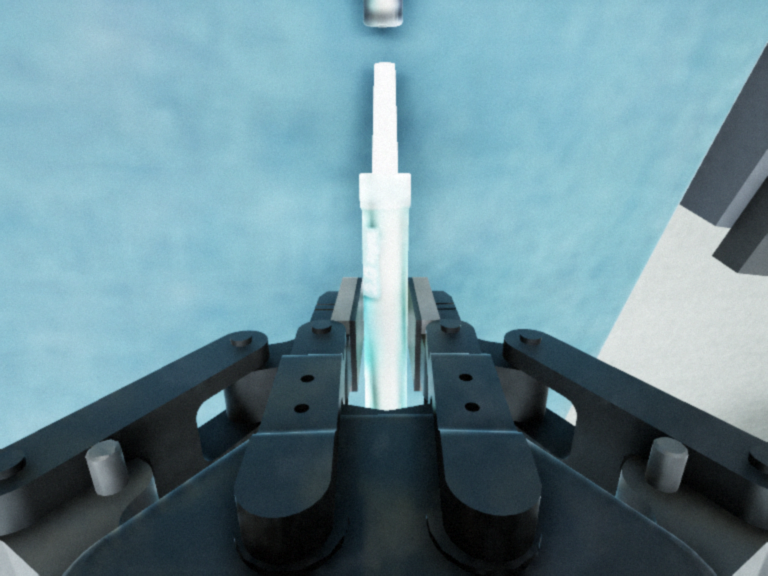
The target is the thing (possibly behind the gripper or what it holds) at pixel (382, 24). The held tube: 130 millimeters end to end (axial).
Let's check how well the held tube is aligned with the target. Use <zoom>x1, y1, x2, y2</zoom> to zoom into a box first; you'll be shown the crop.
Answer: <zoom>300, 0, 460, 160</zoom>
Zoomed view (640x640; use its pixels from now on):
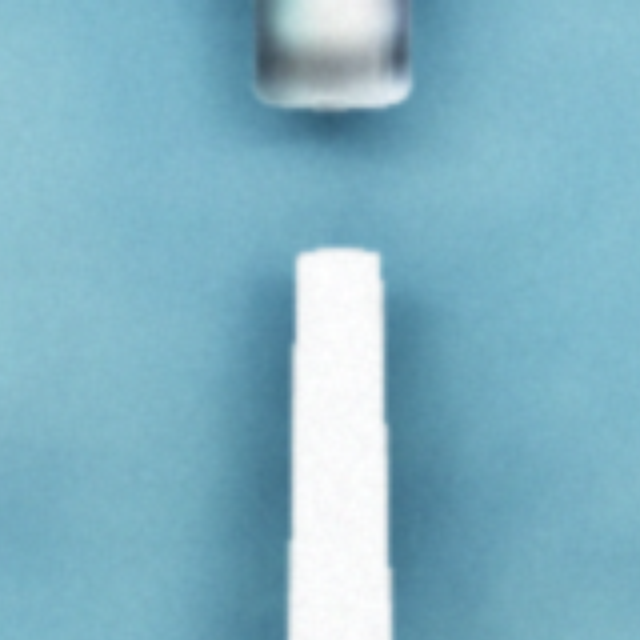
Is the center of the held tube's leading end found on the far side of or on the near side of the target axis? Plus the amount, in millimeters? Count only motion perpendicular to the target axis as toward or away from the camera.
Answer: Can't tell exactly from this view: somewhere between 9.0 mm to the near side and 1.0 mm to the far side. I'd look again from closer, or from another side.
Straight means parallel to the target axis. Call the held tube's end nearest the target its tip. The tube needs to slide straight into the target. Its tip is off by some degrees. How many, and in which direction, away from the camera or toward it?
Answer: 20 degrees, away from the camera.
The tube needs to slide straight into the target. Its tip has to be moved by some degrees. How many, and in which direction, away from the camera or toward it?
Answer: 20 degrees, toward the camera.
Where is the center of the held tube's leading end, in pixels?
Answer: (338, 257)
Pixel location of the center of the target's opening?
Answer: (331, 99)
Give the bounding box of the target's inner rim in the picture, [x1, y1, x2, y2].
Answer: [265, 92, 397, 108]
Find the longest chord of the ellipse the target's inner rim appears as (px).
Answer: 132
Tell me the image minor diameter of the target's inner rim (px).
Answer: 16
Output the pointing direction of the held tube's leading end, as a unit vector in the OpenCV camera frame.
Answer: [0.00, -0.96, -0.27]
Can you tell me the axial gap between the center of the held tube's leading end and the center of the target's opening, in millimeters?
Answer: 9.8
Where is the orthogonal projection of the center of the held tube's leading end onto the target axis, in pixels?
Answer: (331, 252)
